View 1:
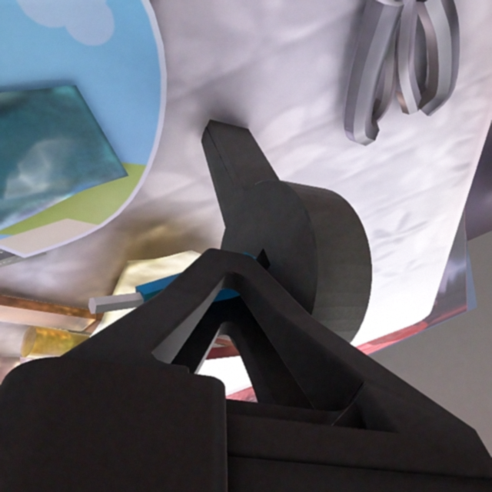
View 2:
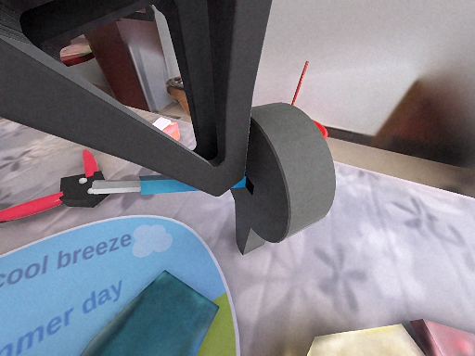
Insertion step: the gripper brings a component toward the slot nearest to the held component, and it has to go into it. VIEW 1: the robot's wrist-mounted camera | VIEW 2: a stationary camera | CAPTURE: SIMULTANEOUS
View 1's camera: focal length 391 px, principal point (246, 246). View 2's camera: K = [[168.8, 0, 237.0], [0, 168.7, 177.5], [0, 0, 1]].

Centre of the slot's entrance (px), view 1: (256, 271)
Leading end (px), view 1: (250, 273)
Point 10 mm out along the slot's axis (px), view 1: (230, 270)
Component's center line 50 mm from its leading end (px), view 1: (101, 308)
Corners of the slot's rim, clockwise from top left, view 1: (263, 247), (270, 264), (249, 294), (244, 277)
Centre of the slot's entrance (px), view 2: (244, 179)
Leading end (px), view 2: (237, 177)
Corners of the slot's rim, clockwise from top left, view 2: (237, 163), (254, 185), (252, 196), (237, 174)
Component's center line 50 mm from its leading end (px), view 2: (102, 187)
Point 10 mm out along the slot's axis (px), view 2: (225, 186)
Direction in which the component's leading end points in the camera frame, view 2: [0.86, -0.06, 0.50]
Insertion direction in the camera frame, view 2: [0.89, -0.30, 0.33]
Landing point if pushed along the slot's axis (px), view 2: (244, 175)
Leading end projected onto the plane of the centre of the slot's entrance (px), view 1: (259, 273)
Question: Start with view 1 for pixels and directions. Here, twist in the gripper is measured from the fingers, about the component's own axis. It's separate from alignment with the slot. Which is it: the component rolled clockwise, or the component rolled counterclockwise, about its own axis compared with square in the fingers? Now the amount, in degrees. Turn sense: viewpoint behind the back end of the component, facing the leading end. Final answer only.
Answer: Counterclockwise, 12.4 degrees
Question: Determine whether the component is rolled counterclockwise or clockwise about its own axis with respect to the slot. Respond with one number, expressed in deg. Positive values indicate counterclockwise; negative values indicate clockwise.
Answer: 26.5
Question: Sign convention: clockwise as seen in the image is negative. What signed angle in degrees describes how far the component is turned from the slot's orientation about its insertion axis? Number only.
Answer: 26.5
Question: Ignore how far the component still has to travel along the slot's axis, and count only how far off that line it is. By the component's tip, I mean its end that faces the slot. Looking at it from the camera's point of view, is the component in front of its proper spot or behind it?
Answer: front
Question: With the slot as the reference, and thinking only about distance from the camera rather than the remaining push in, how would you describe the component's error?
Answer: Closer to the camera than the target
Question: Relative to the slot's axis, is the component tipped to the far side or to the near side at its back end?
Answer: Near side
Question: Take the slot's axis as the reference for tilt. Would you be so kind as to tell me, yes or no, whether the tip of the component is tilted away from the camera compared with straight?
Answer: Yes
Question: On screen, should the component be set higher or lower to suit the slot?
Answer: higher
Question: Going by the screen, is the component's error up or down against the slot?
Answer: The error is down on the screen.
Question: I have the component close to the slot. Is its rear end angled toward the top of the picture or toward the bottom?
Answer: Bottom
